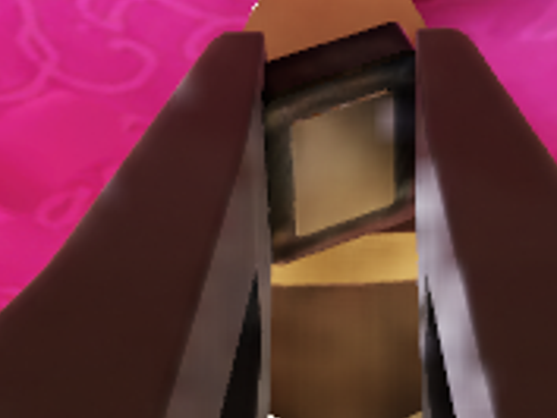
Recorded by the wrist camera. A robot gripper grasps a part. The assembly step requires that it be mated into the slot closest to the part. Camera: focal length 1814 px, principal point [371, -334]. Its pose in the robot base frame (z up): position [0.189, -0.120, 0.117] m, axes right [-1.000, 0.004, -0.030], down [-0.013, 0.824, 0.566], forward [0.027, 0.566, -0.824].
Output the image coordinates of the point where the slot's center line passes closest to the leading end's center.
[341, 237]
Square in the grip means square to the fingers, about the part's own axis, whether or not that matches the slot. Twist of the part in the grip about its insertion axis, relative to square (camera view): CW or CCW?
CCW
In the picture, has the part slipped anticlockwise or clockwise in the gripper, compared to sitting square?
anticlockwise
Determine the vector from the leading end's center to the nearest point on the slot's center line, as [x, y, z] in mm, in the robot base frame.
[-0.3, 0.0, 0.7]
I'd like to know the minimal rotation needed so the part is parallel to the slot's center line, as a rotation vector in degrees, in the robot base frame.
[-1, 0, 0]
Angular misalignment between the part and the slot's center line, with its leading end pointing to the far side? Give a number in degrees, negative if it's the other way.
-1
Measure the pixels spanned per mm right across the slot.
15.0
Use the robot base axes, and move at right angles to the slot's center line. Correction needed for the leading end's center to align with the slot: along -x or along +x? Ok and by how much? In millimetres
0.3 mm -x
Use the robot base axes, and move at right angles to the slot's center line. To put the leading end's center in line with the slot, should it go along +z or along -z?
+z
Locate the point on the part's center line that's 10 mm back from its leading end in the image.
[334, 124]
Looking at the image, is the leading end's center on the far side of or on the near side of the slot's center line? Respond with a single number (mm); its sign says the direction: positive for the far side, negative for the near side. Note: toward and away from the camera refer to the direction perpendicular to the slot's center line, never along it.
0.7
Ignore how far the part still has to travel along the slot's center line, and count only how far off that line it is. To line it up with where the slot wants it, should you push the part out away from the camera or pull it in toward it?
Pull in
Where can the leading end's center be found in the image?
[337, 229]
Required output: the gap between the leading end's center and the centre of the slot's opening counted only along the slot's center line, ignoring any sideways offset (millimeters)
2.2
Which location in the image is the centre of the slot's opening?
[341, 258]
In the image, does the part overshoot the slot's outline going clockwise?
No.
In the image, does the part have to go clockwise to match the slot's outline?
Yes.
